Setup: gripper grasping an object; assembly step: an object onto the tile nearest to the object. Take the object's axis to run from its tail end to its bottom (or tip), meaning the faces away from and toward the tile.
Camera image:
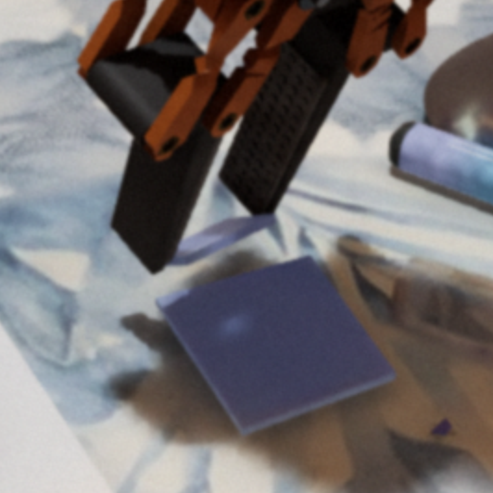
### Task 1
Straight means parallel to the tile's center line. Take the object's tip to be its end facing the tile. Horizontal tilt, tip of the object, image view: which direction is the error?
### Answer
Right
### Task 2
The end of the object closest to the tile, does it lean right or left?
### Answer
It leans right.
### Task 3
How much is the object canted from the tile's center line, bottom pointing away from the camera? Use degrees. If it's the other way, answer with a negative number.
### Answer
-26
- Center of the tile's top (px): [276, 333]
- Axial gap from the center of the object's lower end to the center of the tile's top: 25.1 mm
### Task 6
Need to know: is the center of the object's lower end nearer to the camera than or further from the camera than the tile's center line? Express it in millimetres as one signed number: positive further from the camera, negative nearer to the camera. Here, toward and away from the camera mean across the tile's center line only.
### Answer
13.3
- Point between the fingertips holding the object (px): [194, 217]
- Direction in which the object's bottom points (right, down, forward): [0.27, 0.92, 0.27]
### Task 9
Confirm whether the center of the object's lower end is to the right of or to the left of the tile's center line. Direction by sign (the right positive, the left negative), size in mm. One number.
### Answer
-19.6
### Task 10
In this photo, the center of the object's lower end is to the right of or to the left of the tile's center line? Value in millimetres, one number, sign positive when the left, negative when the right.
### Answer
19.6
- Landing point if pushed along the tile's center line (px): [214, 304]
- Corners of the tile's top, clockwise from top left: [155, 298], [306, 250], [403, 370], [240, 430]
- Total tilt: 31 degrees
